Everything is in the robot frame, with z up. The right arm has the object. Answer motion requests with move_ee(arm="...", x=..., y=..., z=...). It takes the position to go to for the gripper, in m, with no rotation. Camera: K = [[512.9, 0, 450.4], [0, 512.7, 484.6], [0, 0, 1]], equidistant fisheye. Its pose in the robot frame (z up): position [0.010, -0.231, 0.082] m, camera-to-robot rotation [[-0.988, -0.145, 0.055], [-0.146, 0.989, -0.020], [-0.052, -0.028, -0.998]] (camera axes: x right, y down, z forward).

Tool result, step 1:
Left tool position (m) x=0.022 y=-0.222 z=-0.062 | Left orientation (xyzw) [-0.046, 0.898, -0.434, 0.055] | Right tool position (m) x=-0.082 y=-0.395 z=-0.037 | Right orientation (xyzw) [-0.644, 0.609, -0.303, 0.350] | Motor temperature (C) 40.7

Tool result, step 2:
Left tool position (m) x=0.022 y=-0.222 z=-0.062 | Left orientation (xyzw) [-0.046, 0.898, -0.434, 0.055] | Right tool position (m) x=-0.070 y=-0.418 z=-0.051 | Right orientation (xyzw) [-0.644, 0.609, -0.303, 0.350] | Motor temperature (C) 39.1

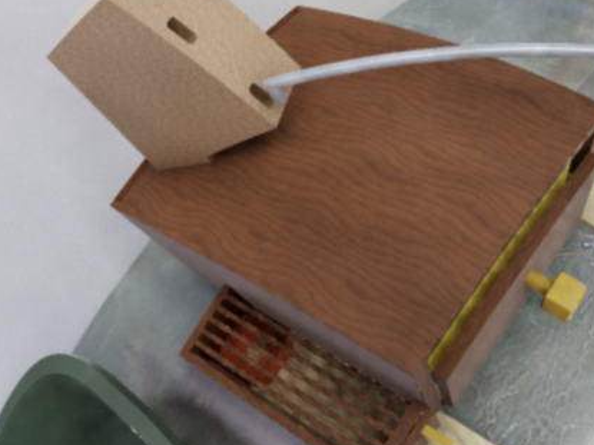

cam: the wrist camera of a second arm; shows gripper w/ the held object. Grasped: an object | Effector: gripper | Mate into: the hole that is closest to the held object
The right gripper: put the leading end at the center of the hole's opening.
move_ee(arm="right", x=-0.065, y=-0.418, z=-0.053)
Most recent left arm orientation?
[-0.046, 0.898, -0.434, 0.055]
